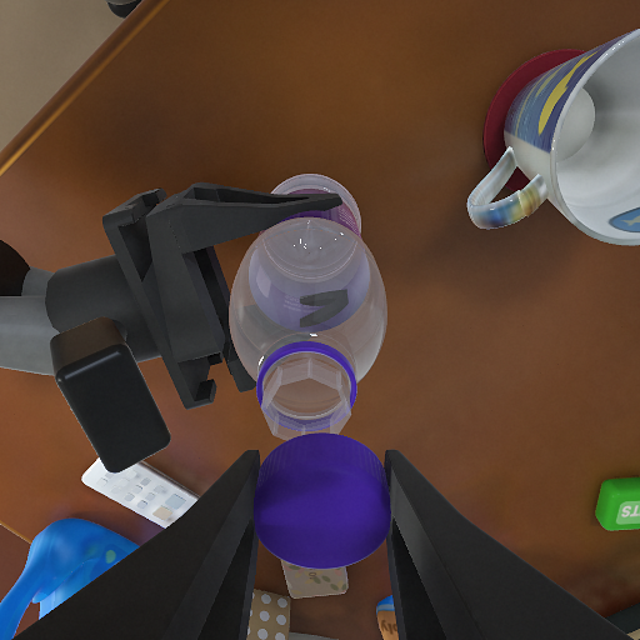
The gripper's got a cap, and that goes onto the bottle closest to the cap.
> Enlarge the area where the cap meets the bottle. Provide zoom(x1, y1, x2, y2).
zoom(140, 280, 420, 560)
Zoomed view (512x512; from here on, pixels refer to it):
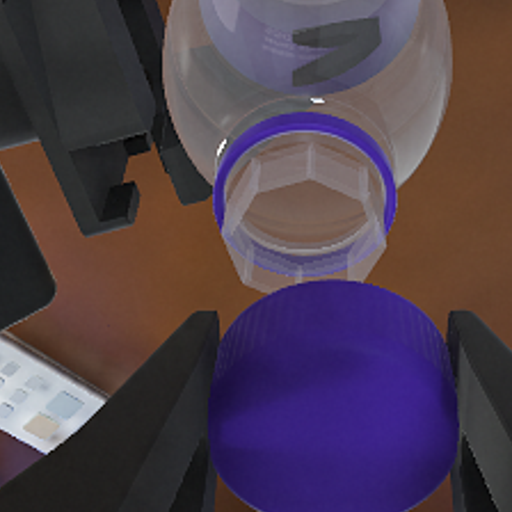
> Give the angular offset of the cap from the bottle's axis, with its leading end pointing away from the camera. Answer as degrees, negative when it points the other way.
1
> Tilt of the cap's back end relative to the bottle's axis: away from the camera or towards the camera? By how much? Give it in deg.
towards, 1 deg
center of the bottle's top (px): (304, 241)
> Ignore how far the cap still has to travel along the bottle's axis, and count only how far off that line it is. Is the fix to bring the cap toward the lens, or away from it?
Toward the lens, 2.8 mm.
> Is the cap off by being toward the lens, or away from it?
Away from the lens, 2.8 mm.
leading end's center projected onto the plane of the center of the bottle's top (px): (330, 256)
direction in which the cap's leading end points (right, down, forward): [0.00, -0.42, 0.91]
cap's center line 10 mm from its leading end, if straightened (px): (334, 437)
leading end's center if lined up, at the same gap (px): (301, 356)
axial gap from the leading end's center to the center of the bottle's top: 23.5 mm
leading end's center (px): (332, 373)
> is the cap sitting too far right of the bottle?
yes
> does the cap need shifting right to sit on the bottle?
no
